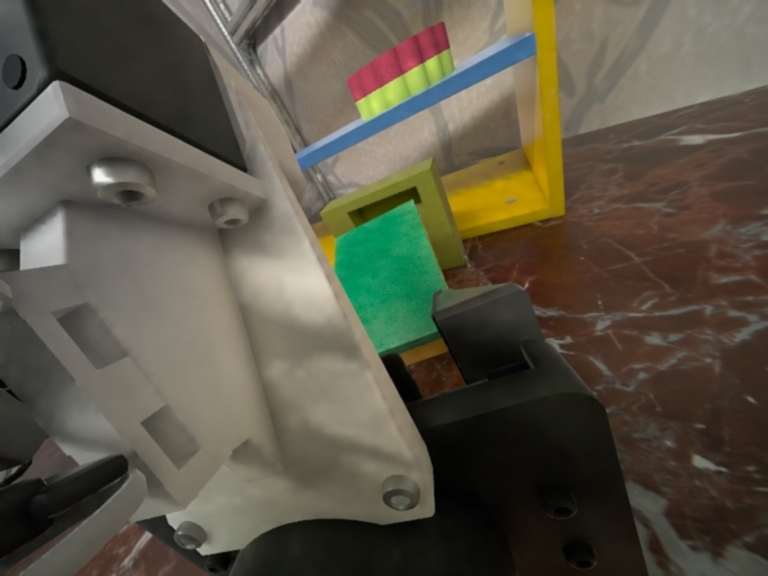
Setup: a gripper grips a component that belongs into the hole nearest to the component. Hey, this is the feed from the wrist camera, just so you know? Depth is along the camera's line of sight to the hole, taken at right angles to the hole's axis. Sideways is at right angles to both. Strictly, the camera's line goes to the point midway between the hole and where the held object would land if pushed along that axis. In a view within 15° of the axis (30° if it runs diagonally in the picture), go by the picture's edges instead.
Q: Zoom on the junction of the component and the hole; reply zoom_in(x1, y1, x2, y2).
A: zoom_in(240, 130, 510, 400)
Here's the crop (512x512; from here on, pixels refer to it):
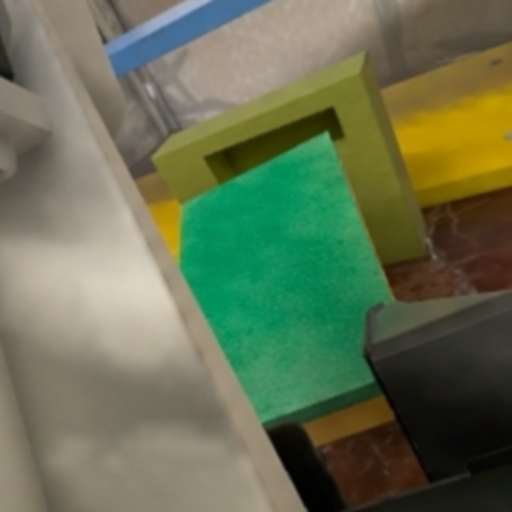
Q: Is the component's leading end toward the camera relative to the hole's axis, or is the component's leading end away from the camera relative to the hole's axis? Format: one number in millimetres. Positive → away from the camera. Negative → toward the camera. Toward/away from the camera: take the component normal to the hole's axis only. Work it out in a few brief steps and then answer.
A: Leading end at [263, 188], hole at [274, 154]
Gap along the axis ≈ 33.1 mm
Pushed straight in, it lands at [279, 153]
Its miss has a component of 3.1 px toward the camera
Scale that way ≈ 1.91 px/mm
Offset = 3.1 / 1.91 = 1.6 mm
Final answer: -1.6
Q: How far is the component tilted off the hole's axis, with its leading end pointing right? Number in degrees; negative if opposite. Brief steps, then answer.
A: Leading end at [263, 188]
50 mm back along its center line: [277, 265]
If it were straight, that would be at [229, 257]
The difference has a component of 46.0 px right
At about 2.81 px/mm, that's 46.0 / 2.81 = 16.4 mm
Its back end leans asin(16.4 / 50) = 19° that way, so its leading end points left
Final answer: -19
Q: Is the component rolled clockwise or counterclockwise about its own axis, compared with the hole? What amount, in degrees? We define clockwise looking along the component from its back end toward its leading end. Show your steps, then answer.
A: Across its leading end, its midline runs from [194, 222] to [336, 151]
Matched to the hole, that would run from [194, 222] to [336, 151]
So it's rolled about 0°
Final answer: 0 deg
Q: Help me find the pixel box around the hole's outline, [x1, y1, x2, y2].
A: [202, 105, 351, 195]
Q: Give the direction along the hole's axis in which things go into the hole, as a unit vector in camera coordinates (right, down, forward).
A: [0.22, -0.65, 0.72]
